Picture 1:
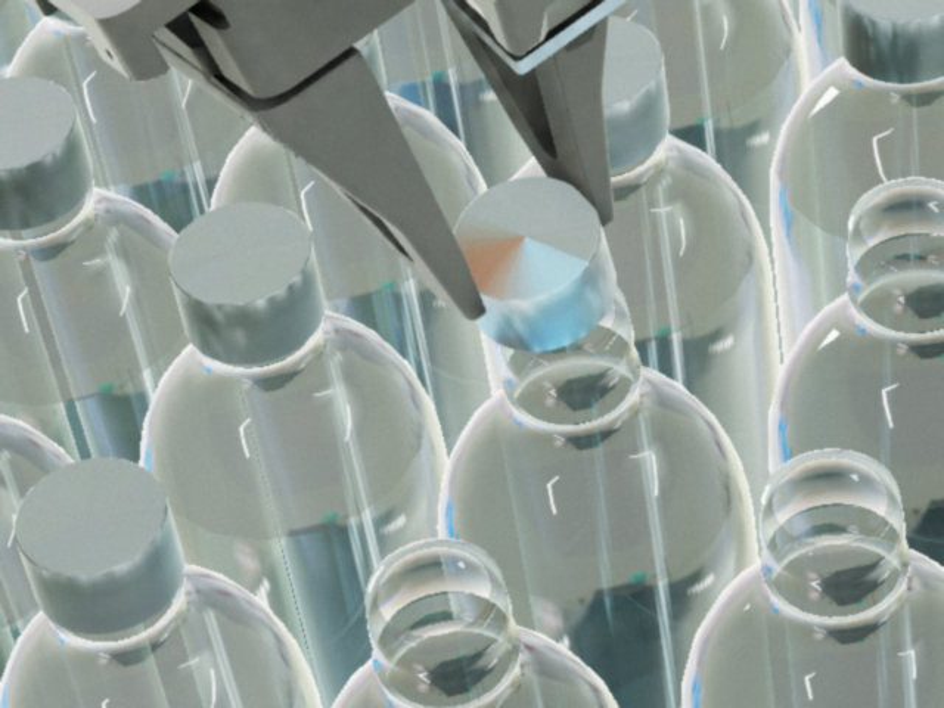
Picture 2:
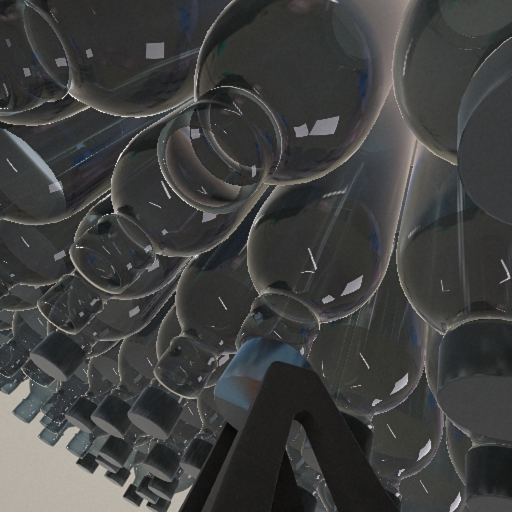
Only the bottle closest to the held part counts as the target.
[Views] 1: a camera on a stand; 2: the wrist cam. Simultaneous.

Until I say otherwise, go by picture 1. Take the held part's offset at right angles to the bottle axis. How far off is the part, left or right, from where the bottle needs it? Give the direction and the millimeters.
2.9 mm left
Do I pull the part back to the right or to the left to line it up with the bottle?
right
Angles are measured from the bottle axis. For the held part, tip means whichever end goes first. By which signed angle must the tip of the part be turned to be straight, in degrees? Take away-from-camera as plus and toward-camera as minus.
-9°
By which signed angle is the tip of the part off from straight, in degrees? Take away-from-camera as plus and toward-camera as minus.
+9°
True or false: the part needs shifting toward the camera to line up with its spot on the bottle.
True
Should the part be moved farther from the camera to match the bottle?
No
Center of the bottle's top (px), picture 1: (561,313)
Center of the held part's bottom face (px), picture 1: (542,288)
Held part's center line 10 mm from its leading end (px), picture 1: (532,258)
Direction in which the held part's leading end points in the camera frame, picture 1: [0.20, 0.54, 0.81]
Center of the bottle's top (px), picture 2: (267,355)
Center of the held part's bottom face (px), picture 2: (275,371)
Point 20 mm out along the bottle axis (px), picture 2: (243,409)
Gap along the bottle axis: 3.9 mm
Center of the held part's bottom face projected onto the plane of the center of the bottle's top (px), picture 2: (279,361)
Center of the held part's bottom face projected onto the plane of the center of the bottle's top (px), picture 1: (544,303)
